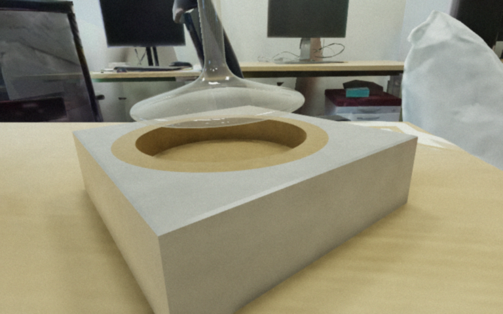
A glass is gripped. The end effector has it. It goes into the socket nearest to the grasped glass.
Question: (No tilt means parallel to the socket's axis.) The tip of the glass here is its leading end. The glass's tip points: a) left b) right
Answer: b

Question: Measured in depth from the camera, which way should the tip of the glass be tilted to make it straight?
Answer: Toward the camera

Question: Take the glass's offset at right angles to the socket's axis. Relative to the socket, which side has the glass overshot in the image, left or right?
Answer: Left

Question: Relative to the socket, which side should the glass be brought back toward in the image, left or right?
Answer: Right

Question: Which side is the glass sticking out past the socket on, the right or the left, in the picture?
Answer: left
